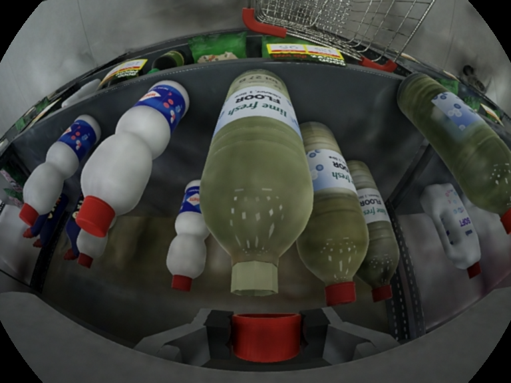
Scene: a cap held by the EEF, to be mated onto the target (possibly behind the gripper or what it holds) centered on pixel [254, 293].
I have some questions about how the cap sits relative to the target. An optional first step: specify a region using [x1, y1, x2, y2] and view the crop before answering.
[210, 233, 360, 383]
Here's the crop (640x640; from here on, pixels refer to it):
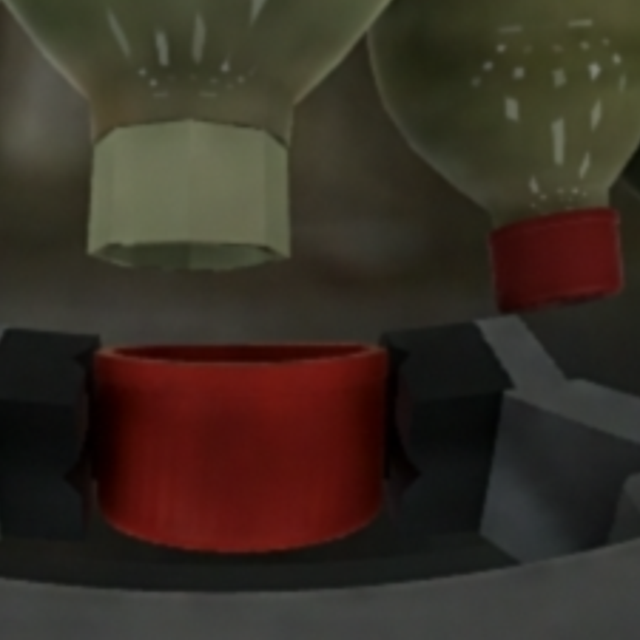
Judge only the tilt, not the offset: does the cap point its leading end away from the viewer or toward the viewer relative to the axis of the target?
Toward
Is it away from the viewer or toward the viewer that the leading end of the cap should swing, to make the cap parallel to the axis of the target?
Away
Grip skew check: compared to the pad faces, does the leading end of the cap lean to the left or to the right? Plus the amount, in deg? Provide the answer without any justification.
0 degrees
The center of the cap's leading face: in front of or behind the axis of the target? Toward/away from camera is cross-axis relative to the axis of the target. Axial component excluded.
In front
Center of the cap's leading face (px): (240, 352)
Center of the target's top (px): (187, 257)
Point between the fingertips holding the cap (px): (239, 382)
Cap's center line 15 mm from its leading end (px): (240, 483)
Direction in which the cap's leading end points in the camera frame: [0.01, -0.85, 0.53]
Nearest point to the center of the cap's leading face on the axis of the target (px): (185, 358)
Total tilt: 7 degrees
